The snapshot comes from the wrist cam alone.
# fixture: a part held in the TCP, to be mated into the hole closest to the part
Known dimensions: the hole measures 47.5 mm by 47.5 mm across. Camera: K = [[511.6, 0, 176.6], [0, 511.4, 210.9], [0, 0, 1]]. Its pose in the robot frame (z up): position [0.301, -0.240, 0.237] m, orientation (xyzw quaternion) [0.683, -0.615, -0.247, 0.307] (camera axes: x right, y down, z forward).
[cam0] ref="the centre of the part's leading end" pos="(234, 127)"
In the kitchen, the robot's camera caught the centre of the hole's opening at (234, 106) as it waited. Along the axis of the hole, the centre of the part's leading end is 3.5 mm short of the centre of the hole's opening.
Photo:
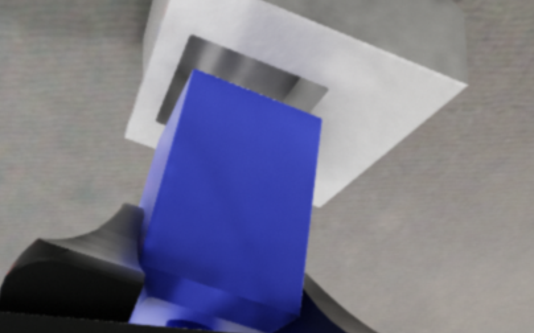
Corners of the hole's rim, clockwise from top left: (190, 33), (330, 88), (267, 162), (154, 121)
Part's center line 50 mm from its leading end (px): (207, 252)
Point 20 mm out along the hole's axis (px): (223, 152)
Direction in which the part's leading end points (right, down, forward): [0.22, -0.86, 0.46]
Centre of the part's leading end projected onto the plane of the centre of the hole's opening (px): (235, 120)
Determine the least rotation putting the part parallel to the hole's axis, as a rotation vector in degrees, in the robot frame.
[0, 1, 0]
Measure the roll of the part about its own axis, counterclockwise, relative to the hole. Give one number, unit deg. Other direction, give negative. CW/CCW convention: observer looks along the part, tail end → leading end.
-1
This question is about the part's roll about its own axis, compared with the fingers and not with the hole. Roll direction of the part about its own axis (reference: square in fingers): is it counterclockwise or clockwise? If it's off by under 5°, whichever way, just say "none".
none
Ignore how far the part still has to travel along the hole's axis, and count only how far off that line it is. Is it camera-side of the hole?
No.
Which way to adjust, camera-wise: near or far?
Near.
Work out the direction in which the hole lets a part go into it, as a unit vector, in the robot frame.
[0.28, -0.23, -0.93]
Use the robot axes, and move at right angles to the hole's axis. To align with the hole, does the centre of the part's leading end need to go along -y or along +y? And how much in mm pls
+y, 2.2 mm
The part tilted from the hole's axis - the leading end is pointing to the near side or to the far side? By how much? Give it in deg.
Near side, 1°
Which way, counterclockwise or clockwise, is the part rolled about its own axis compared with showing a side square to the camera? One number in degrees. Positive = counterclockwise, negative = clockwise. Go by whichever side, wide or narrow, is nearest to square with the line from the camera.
-15
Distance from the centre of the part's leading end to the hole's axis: 7.3 mm
